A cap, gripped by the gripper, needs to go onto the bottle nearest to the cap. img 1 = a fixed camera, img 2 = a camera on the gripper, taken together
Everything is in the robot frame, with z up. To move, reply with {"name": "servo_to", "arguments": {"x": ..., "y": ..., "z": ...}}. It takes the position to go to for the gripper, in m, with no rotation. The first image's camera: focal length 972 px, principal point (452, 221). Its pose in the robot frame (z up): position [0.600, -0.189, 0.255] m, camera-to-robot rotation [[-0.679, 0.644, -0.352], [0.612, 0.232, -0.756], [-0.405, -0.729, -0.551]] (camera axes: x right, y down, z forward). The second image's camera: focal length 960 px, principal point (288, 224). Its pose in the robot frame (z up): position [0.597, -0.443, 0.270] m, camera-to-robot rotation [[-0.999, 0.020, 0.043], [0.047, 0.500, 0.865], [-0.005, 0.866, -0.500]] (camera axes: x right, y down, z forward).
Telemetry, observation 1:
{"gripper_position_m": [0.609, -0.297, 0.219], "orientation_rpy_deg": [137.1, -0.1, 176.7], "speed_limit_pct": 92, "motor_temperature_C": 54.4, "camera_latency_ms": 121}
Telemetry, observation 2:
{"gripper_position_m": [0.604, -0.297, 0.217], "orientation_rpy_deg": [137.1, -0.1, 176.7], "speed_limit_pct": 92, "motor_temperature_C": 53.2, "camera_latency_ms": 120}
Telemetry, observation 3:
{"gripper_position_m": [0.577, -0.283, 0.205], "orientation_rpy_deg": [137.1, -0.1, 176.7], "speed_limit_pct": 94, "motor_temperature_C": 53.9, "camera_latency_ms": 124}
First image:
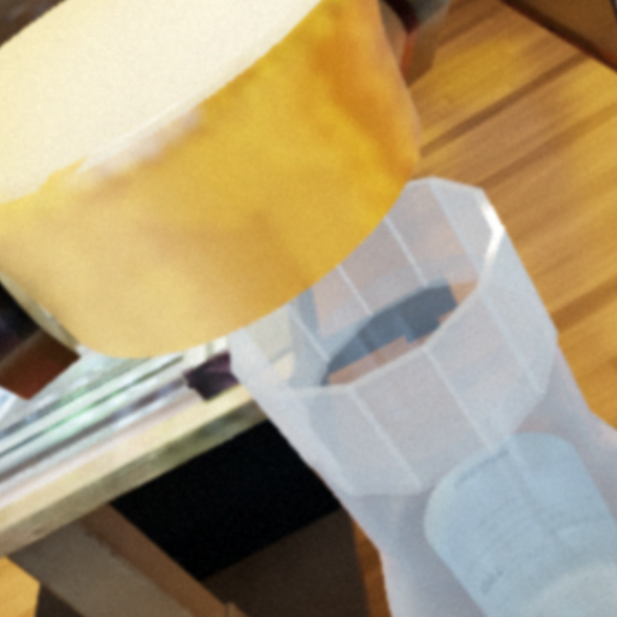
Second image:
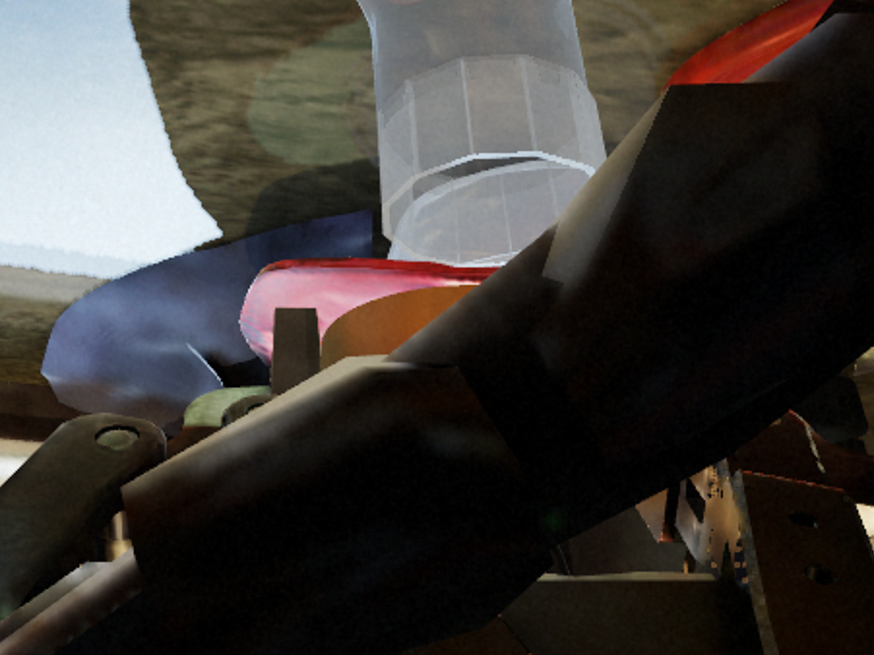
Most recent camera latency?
124 ms

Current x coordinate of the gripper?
0.577 m

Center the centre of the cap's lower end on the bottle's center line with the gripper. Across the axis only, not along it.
{"name": "servo_to", "arguments": {"x": 0.568, "y": -0.289, "z": 0.205}}

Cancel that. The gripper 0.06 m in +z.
{"name": "servo_to", "arguments": {"x": 0.577, "y": -0.283, "z": 0.265}}
